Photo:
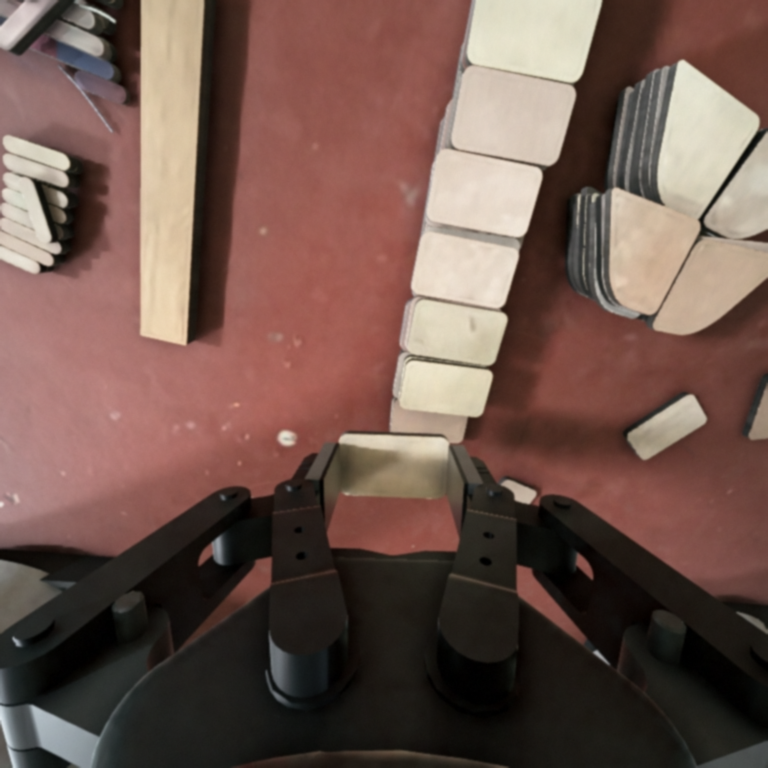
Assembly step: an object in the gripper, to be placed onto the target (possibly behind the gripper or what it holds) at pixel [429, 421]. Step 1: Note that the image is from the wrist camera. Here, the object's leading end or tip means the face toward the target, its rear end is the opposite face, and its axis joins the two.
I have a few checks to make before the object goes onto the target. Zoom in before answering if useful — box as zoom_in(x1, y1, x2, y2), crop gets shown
zoom_in(280, 290, 550, 560)
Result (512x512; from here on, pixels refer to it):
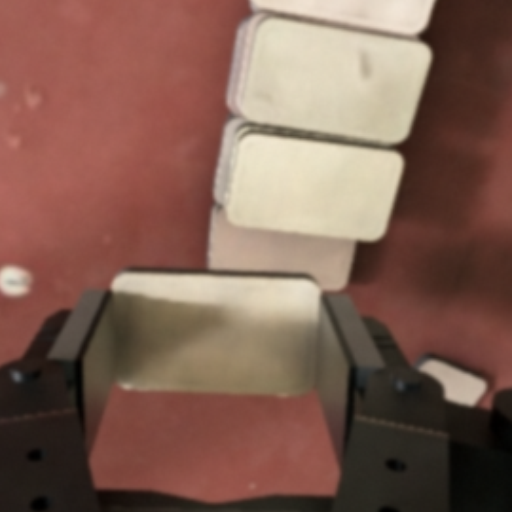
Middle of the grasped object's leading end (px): [215, 327]
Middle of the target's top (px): [283, 249]
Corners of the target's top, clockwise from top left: [217, 204], [362, 216], [345, 292], [206, 281]
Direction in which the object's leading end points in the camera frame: [0.03, -0.19, 0.98]
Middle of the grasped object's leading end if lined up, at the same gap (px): [323, 372]
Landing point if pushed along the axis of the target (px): [203, 213]
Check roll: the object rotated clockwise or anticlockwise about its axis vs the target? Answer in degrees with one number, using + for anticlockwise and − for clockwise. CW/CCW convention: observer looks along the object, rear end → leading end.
5
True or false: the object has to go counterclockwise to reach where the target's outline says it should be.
False.
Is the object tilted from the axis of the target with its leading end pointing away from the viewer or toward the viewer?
Away
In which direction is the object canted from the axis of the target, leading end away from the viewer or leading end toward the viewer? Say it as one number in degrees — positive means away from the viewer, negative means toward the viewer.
11
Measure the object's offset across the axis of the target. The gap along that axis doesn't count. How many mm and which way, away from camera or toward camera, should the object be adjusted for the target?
19.3 mm away from the camera.
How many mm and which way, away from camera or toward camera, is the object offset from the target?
19.3 mm toward the camera.
